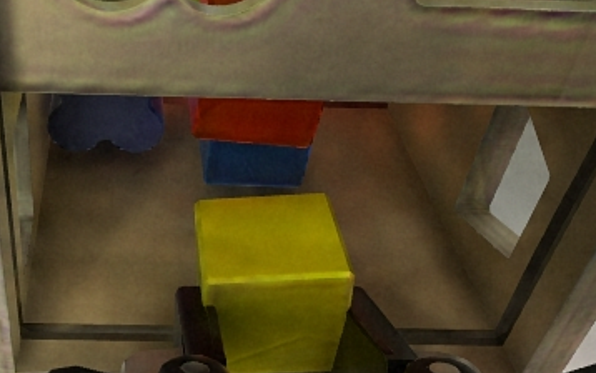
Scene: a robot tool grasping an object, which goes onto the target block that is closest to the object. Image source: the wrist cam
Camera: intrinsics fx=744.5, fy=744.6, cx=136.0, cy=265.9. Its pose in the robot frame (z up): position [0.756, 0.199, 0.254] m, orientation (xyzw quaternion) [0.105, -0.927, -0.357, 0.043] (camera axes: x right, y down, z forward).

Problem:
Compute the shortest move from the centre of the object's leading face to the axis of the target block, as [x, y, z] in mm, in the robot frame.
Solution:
[-6.4, -0.5, 0.0]
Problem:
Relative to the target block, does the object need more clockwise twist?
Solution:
Yes.
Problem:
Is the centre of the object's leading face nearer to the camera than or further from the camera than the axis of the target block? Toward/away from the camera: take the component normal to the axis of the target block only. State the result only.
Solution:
Nearer
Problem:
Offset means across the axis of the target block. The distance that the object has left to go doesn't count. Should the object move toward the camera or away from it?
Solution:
away
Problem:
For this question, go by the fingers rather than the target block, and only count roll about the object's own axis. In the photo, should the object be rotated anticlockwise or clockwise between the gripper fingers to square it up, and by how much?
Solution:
It should be rotated 6° clockwise between the fingers.
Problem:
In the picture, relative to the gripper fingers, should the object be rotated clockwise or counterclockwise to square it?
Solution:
It should be rotated clockwise.
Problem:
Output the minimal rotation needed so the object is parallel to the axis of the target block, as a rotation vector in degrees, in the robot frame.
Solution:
[0, 0, 0]
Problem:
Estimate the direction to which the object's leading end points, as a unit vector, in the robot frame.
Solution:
[0.00, 0.01, -1.00]
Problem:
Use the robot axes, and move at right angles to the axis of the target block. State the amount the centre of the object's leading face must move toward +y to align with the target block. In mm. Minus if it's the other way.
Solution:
-0.5
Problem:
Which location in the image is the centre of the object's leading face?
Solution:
(258, 245)
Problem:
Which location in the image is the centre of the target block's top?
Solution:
(261, 145)
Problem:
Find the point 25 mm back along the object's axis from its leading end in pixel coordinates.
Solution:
(273, 320)
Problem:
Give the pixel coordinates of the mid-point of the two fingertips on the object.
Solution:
(265, 325)
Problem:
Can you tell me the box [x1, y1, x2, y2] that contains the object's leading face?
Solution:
[194, 190, 329, 293]
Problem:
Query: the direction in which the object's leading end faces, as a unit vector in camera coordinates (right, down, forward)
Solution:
[0.00, -0.66, 0.75]
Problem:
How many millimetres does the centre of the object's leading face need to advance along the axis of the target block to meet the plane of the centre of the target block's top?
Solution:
44.5 mm
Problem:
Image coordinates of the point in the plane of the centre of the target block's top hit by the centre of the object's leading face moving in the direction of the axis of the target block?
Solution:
(238, 142)
